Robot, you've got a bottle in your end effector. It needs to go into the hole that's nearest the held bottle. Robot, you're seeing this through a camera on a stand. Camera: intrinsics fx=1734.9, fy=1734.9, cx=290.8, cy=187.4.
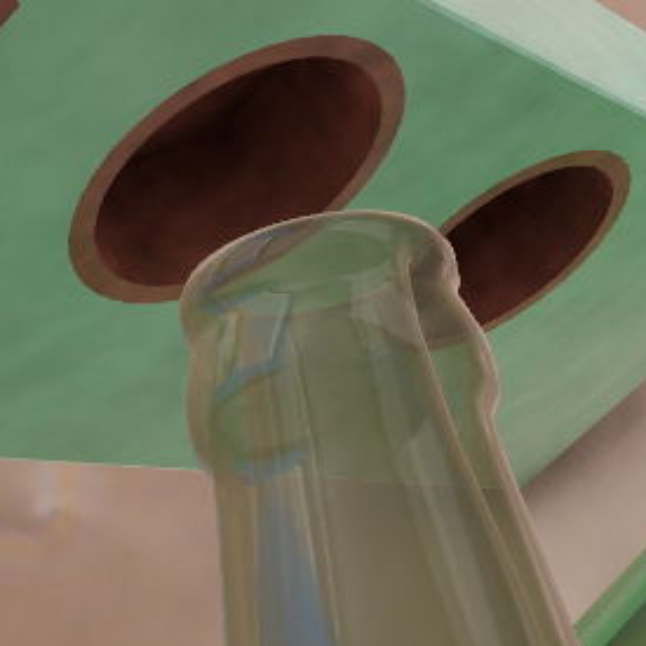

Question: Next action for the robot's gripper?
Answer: Tilt the bottle's tail end 20° right and 2° closer to the camera, pivoting on its leading end. Then push it straight in.

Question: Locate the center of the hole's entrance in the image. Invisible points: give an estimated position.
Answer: [242, 176]

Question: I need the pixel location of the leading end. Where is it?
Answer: [312, 266]

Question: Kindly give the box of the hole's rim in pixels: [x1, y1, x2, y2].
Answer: [94, 57, 382, 285]

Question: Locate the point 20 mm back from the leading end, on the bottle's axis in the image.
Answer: [355, 463]

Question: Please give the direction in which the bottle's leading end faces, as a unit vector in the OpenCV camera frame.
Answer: [-0.19, -0.88, 0.43]

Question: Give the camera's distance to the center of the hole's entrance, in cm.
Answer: 17.3 cm

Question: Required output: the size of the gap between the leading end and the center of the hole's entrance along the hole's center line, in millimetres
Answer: 12.3

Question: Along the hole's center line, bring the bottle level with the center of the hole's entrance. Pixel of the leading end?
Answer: [250, 175]

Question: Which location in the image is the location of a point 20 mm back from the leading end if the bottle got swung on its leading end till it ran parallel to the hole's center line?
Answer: [422, 429]

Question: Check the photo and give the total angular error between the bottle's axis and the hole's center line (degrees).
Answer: 20
